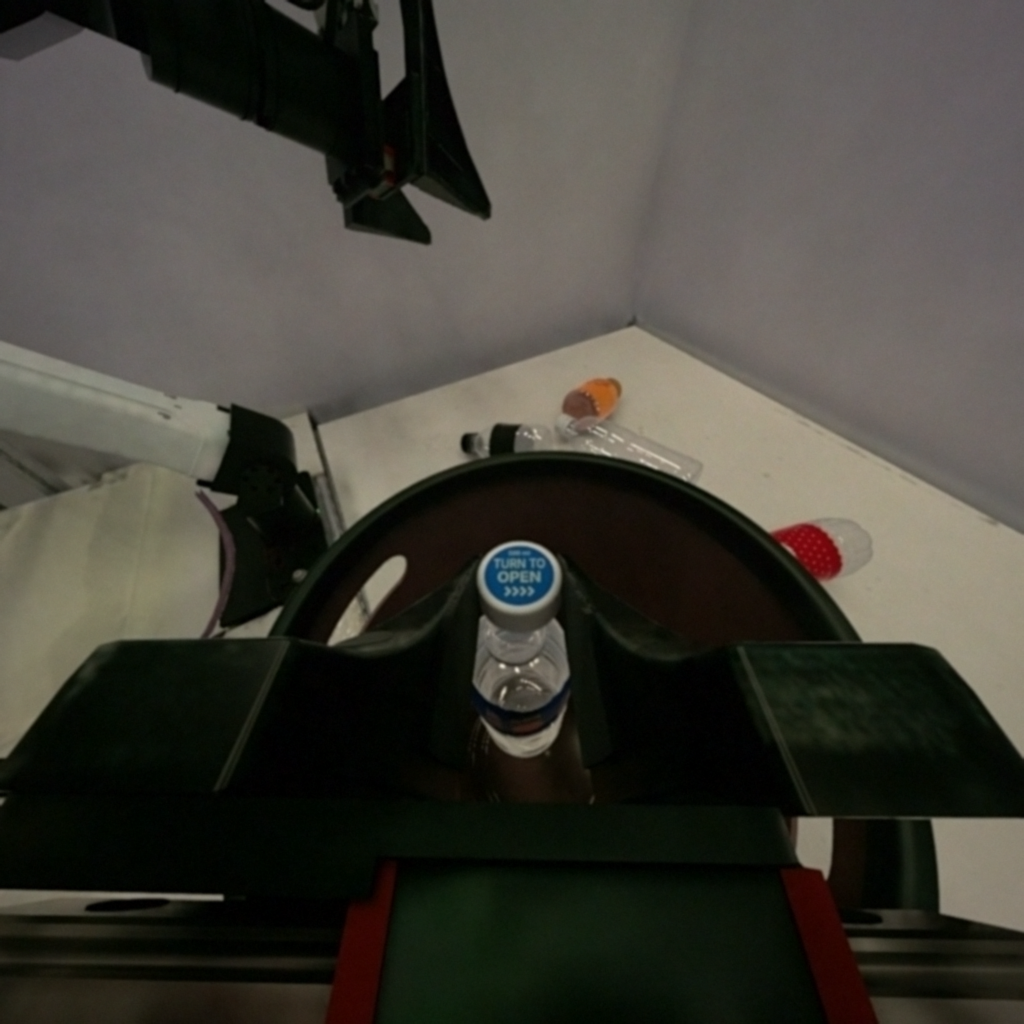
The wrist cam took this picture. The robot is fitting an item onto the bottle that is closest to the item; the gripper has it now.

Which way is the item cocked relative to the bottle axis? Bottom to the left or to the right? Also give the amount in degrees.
left, 1 degree

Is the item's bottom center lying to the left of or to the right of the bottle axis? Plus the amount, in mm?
right, 4 mm

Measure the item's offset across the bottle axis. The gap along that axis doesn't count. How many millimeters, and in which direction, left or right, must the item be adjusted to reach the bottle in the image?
4 mm, left

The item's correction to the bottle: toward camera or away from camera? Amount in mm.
Away from camera, 4 mm.

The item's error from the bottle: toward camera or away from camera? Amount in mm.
Toward camera, 4 mm.

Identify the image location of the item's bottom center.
(520, 595)

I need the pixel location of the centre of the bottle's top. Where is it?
(513, 618)

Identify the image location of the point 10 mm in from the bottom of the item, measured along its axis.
(519, 581)

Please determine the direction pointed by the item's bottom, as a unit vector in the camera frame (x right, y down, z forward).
[0.04, 0.67, 0.74]

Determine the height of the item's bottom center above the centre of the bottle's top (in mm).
30 mm

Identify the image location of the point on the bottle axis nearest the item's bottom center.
(509, 586)

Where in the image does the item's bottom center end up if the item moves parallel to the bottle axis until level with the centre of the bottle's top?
(522, 626)

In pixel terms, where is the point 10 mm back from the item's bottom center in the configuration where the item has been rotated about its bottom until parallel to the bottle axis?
(519, 581)
